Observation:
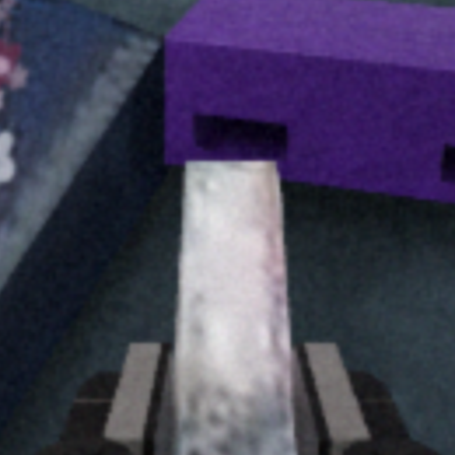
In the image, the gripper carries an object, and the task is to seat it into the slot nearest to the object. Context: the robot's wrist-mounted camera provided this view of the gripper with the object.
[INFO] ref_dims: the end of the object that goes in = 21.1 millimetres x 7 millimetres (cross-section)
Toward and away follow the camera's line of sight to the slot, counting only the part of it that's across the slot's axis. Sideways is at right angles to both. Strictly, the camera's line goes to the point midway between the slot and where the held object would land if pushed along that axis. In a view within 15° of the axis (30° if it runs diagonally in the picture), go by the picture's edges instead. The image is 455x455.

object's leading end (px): (231, 173)
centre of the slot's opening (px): (240, 137)
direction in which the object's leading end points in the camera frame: [0.01, -0.63, 0.78]
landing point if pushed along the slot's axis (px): (250, 138)
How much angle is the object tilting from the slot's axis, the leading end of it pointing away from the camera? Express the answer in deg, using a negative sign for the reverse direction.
-7
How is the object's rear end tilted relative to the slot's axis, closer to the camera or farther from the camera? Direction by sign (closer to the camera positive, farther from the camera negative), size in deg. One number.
-7
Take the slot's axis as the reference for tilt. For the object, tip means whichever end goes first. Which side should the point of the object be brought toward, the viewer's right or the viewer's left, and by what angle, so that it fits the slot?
The viewer's right, 18°
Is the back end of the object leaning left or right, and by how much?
Right, 18°
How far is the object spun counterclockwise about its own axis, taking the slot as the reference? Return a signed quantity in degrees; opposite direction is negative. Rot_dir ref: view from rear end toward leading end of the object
1
